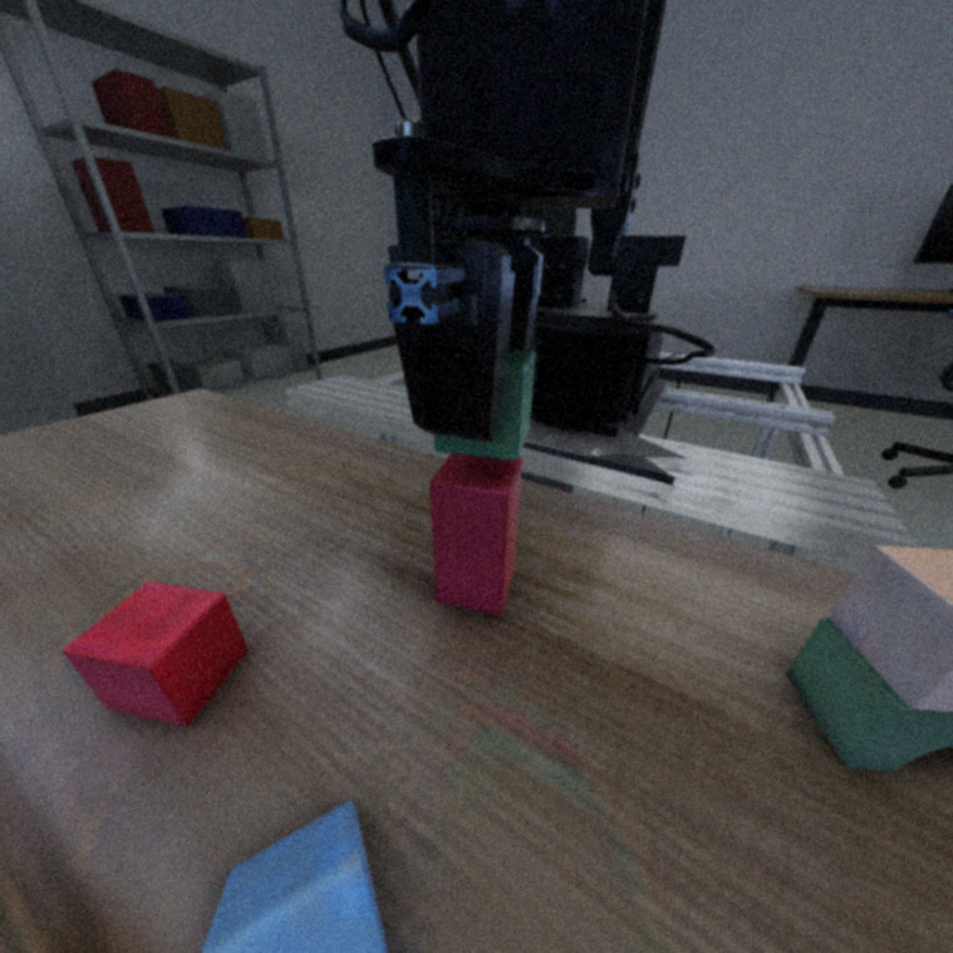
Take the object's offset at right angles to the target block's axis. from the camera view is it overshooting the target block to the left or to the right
to the right
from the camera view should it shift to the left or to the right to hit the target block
to the left
